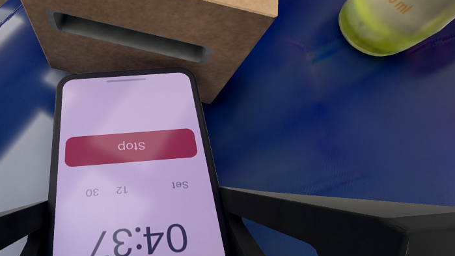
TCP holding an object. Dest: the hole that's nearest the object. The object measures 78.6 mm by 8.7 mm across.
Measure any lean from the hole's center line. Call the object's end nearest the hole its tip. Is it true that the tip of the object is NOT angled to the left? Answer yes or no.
no
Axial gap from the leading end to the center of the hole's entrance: 12.5 mm
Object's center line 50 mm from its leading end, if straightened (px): (105, 153)
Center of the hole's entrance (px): (130, 38)

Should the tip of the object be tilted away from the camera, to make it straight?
No

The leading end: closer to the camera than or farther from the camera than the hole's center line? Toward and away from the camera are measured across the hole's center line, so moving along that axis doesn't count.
Farther

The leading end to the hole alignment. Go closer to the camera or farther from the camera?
Closer
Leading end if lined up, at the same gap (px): (125, 57)

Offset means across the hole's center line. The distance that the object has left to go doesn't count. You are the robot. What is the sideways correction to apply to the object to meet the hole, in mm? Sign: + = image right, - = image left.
-2.9 mm

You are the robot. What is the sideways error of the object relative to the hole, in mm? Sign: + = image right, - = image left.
+2.9 mm
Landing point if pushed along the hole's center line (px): (130, 56)
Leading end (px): (126, 73)
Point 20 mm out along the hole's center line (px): (122, 69)

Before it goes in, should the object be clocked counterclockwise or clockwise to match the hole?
clockwise
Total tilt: 17 degrees
